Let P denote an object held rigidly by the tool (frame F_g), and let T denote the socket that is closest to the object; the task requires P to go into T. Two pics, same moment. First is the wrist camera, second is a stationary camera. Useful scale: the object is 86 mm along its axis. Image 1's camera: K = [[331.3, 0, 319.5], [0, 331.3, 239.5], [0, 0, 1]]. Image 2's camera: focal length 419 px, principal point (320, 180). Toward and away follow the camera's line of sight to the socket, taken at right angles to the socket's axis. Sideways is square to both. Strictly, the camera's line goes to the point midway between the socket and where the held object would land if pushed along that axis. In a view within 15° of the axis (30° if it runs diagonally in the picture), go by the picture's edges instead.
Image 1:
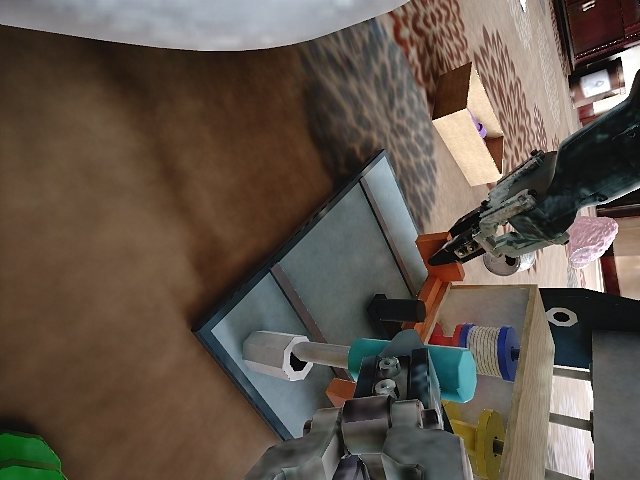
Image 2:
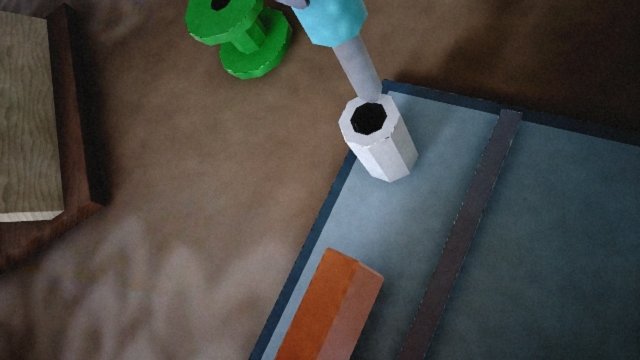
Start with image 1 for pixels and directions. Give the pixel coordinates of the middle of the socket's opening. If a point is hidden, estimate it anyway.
(299, 357)
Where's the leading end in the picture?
(295, 349)
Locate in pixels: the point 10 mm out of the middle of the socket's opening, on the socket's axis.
(312, 360)
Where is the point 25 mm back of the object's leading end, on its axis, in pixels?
(332, 355)
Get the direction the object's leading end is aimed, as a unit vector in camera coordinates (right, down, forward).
[-0.73, 0.12, 0.67]
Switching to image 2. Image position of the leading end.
(373, 97)
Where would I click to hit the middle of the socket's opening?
(368, 118)
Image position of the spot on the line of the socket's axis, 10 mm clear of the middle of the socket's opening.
(360, 104)
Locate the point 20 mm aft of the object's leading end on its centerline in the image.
(357, 64)
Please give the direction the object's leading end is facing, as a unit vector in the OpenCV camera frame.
[0.36, 0.35, 0.86]
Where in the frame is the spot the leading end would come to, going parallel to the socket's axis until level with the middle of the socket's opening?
(375, 100)
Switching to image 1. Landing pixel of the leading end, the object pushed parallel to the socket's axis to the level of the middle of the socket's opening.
(292, 349)
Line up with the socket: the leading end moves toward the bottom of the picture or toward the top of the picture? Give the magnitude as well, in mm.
4 mm down
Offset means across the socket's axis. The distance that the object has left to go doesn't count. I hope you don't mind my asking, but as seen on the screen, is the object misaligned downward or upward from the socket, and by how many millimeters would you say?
Upward, 4 mm
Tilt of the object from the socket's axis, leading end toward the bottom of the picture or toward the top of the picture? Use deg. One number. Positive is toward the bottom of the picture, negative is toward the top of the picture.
1
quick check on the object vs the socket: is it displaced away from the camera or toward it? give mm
toward the camera, 6 mm
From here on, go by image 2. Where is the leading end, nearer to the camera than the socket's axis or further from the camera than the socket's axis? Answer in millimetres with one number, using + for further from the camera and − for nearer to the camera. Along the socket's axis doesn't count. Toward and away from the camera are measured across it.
5
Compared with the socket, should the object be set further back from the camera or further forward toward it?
Further forward
